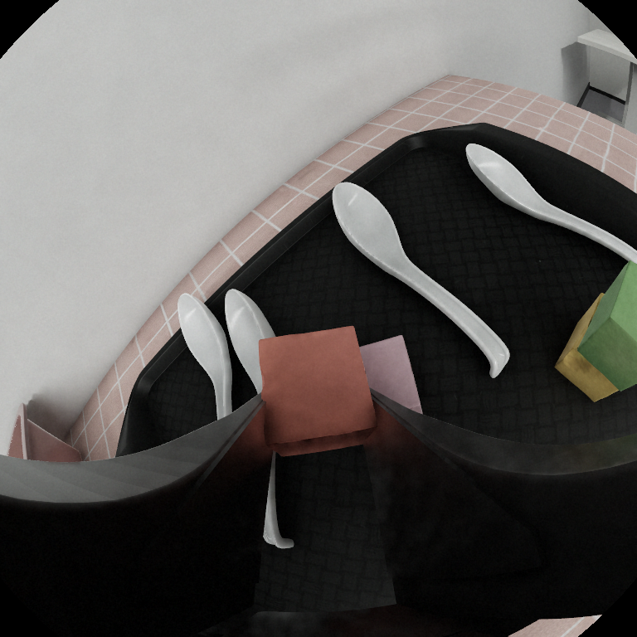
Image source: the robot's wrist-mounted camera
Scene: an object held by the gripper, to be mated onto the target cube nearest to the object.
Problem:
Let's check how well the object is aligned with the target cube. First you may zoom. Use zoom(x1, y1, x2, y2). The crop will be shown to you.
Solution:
zoom(210, 260, 460, 510)
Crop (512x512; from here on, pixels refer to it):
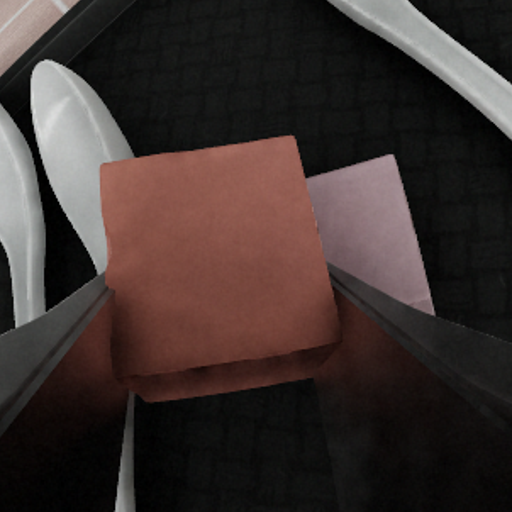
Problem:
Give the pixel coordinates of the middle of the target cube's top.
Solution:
(332, 244)
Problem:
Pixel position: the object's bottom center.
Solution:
(218, 304)
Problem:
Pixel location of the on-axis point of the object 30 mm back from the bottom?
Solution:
(211, 250)
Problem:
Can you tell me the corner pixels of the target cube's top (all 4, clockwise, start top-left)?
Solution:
(245, 192), (392, 150), (432, 300), (267, 339)
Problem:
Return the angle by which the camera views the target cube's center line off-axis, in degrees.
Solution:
19°
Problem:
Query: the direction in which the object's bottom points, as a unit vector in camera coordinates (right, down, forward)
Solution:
[0.03, 0.56, 0.83]
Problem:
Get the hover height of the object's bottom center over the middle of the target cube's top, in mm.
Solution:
8.8 mm
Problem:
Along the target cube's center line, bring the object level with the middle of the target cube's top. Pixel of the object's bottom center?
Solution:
(234, 311)
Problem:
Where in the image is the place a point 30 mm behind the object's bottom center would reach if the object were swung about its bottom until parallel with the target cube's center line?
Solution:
(146, 270)
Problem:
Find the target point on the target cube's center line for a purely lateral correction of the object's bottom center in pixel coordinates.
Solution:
(323, 232)
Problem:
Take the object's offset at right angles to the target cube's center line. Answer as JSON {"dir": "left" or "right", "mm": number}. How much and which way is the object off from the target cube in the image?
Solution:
{"dir": "left", "mm": 22.2}
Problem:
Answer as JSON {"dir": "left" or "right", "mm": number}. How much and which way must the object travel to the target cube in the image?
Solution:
{"dir": "right", "mm": 22.2}
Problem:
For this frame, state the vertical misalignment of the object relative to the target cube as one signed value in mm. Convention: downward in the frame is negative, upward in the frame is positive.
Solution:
-12.5 mm
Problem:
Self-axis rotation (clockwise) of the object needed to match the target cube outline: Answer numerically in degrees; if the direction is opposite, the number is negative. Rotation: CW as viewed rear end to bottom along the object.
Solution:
2
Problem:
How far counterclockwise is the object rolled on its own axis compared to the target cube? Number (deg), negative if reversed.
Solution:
2
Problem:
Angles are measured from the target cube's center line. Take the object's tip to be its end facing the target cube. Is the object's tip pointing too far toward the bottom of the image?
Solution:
Yes
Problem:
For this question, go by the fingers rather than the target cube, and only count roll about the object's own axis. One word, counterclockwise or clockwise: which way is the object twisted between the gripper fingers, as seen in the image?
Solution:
counterclockwise
